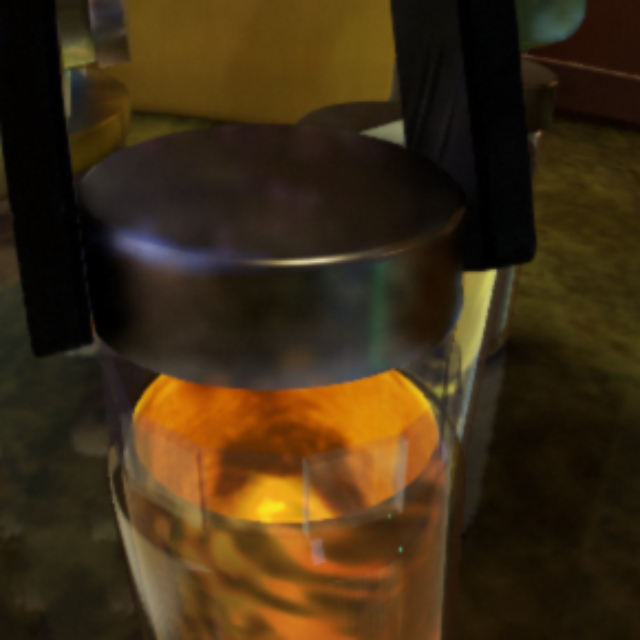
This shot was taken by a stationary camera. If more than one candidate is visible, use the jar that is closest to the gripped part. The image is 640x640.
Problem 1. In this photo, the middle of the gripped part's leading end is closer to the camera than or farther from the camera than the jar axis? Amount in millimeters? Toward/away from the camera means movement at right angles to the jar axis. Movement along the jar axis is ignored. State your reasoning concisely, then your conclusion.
Bottom at (272, 283), jar at (283, 349)
Gap along the axis ≈ 2.2 mm
Pushed straight on, it lands at (272, 299)
Its miss has a component of 49.8 px farther from the camera
Scale that way ≈ 4.35 px/mm
Offset = 49.8 / 4.35 = 11.4 mm
So: Farther, 11.4 mm
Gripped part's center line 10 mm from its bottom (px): (274, 203)
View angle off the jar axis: 59°
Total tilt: 1°
